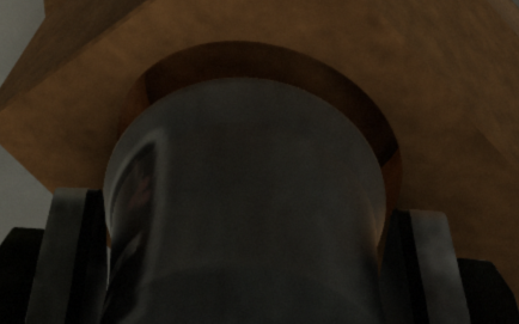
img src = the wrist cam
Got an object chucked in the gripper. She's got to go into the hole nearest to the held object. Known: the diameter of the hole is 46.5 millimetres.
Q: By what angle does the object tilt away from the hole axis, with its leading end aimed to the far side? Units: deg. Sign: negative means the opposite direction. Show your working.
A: If it were straight, the object would be seen about 44° from end-on
It's seen about 33° from end-on
Its rear end leans 44 - 33 = 11° to the near side, so its leading end points to the far side
Final answer: 11
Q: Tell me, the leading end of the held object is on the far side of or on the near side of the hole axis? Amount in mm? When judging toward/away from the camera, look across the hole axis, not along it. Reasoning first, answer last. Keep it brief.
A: Leading end at (241, 198), hole at (253, 159)
Gap along the axis ≈ 7.1 mm
Pushed straight in, it lands at (249, 169)
Its miss has a component of 10.5 px to the far side
Scale that way ≈ 4.56 px/mm
Offset = 10.5 / 4.56 = 2.3 mm
Final answer: far side, 2.3 mm
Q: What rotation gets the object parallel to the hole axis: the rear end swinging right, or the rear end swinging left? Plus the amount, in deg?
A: left, 9°
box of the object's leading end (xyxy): [104, 75, 383, 308]
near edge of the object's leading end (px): (272, 77)
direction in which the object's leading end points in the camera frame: [0.14, -0.41, 0.90]
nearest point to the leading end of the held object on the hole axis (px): (245, 188)
